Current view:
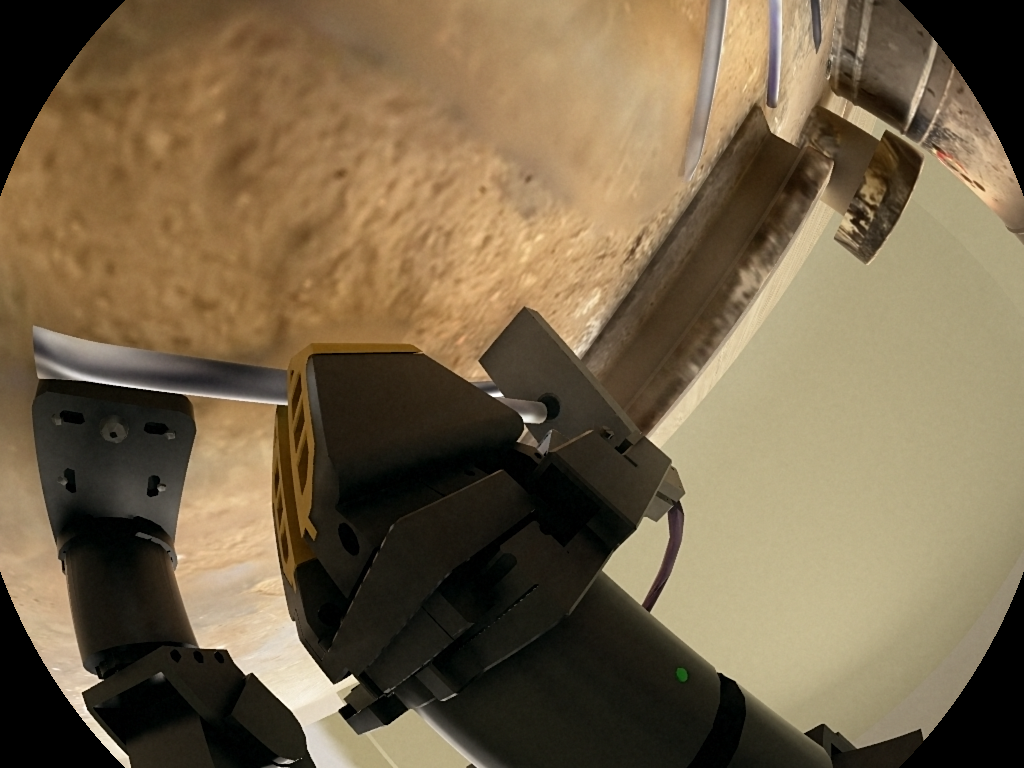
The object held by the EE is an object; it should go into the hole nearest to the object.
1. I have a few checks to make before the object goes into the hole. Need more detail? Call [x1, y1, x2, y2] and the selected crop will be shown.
[480, 370, 580, 470]
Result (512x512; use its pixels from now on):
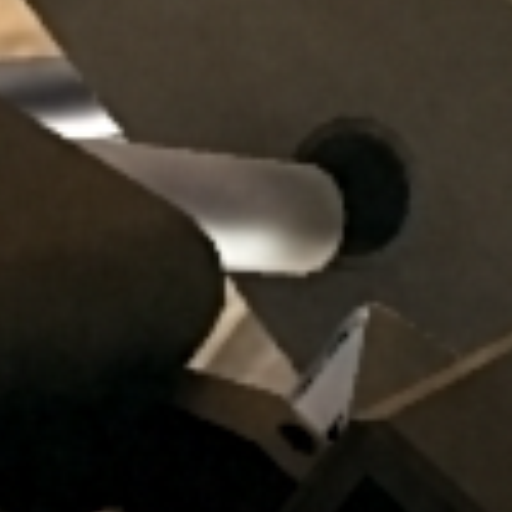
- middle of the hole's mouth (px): (352, 193)
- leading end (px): (301, 219)
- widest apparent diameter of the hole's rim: 128 px
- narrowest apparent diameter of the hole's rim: 111 px
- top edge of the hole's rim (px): (349, 129)
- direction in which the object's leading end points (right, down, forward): [0.68, 0.11, 0.72]
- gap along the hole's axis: 10.4 mm
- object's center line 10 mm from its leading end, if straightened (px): (251, 222)
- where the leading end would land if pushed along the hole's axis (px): (348, 215)
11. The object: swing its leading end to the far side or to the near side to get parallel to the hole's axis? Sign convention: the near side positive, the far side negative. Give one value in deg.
-9
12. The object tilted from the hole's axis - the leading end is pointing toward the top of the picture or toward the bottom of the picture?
down
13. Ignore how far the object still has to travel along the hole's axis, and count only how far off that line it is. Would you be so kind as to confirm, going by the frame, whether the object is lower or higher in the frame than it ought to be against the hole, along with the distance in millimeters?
Lower, 2.4 mm
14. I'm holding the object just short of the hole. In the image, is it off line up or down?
down
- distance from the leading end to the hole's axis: 2.5 mm
